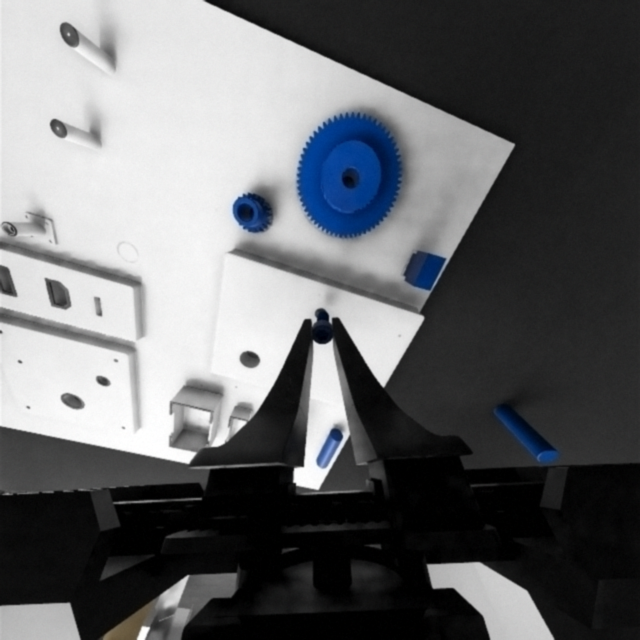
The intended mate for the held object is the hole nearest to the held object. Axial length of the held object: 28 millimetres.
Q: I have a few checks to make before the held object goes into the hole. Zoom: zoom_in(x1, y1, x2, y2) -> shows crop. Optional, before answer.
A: zoom_in(290, 250, 390, 350)
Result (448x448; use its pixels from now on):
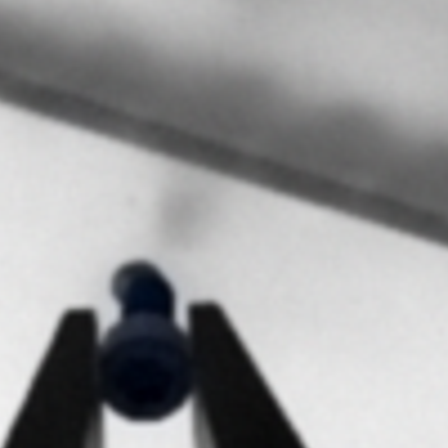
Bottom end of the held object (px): (149, 296)
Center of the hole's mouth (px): (138, 286)
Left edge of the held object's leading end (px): (122, 296)
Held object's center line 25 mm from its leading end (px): (145, 369)
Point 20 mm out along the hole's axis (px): (137, 338)
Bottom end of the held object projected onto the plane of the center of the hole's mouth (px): (149, 276)
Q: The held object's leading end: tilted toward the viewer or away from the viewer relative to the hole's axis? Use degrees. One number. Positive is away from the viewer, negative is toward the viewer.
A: 0
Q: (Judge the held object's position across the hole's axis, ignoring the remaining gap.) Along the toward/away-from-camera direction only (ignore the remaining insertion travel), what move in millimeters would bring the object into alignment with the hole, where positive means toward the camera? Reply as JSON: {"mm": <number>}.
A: {"mm": -1.8}
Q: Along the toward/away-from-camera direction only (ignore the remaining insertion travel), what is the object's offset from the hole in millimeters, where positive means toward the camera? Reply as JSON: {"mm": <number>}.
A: {"mm": 1.8}
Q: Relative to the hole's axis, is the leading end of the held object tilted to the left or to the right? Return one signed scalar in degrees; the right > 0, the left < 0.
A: 1
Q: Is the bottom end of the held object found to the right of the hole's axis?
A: Yes
